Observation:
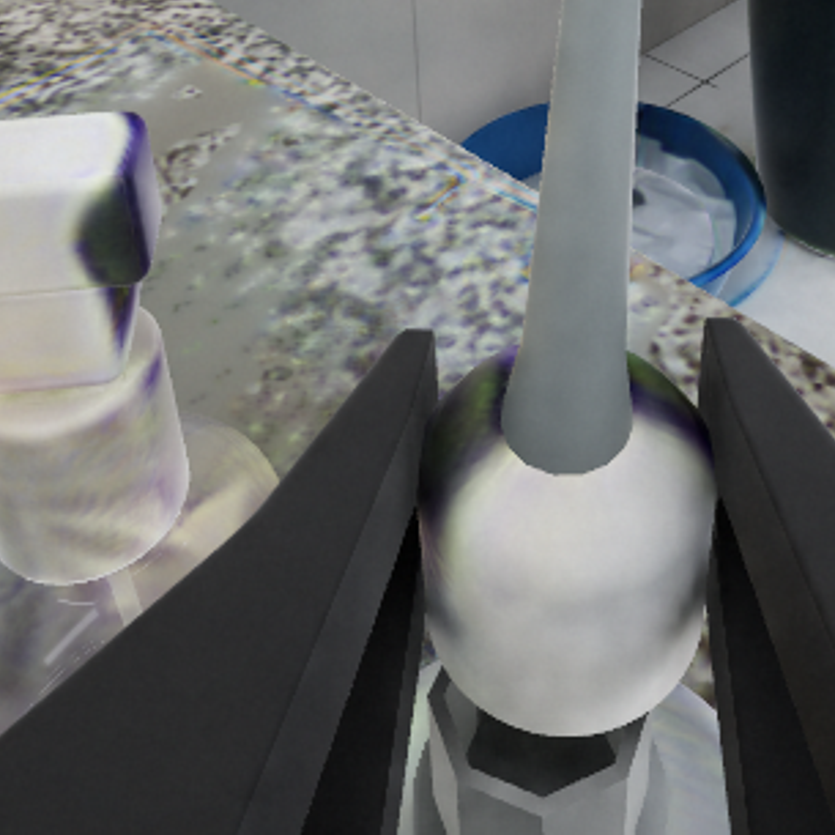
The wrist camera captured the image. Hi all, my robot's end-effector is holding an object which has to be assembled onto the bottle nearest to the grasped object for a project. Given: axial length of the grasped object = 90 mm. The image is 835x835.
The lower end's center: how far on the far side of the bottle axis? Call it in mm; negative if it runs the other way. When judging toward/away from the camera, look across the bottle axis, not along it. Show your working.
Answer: Lower end at (564,590), bottle at (539,693)
Gap along the axis ≈ 6.4 mm
Pushed straight on, it lands at (564,636)
Its miss has a component of 57.2 px to the far side
Scale that way ≈ 10.68 px/mm
Offset = 57.2 / 10.68 = 5.4 mm
Answer: 5.4

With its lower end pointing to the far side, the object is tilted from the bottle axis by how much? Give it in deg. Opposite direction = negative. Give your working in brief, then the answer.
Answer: If it were straight, the object would be seen about 36° from end-on
It's seen about 32° from end-on
Its top leans 36 - 32 = 4° to the near side, so its lower end points to the far side
Answer: 4

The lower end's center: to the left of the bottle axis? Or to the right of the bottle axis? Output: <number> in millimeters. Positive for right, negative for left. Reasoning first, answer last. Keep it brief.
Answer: Lower end at (564,590), bottle at (539,693)
Gap along the axis ≈ 6.4 mm
Pushed straight on, it lands at (564,636)
Its miss has a component of 23.7 px right
Scale that way ≈ 11.02 px/mm
Offset = 23.7 / 11.02 = 2.2 mm
Answer: 2.2

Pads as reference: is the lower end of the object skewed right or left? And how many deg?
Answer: 0°
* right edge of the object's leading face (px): (703,592)
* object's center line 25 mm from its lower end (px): (567,402)
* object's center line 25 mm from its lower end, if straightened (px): (567,386)
